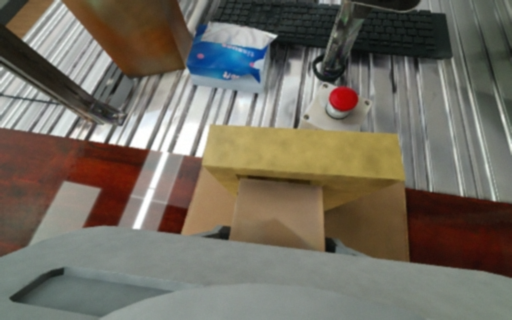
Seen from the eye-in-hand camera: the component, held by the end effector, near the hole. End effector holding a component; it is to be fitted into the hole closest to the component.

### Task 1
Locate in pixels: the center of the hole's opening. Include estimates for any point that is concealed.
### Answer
(278, 187)

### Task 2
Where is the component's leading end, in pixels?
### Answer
(278, 194)

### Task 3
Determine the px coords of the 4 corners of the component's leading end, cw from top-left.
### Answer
(239, 177), (323, 185), (307, 207), (247, 201)

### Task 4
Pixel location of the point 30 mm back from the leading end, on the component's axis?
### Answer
(275, 232)

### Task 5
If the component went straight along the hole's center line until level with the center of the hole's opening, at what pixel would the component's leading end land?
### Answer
(278, 189)

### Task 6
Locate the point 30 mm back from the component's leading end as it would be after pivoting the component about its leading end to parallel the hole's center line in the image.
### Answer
(276, 232)

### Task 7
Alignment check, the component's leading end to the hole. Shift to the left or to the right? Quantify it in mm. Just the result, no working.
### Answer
Left, 0.3 mm

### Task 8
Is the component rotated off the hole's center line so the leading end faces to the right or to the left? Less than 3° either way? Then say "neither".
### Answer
neither

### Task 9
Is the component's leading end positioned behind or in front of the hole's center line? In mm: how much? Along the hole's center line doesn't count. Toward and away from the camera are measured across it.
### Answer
Can't tell exactly from this view: somewhere between 8.0 mm in front and 8.0 mm behind. I'd look again from closer, or from another side.

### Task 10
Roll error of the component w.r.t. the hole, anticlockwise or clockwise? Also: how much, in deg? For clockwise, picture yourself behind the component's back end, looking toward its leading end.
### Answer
0°

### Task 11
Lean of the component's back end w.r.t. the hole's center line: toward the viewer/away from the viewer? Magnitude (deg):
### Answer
Toward, 8°

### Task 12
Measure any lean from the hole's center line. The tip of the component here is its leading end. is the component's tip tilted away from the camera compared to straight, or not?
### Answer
yes

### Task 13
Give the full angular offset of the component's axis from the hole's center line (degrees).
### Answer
8°
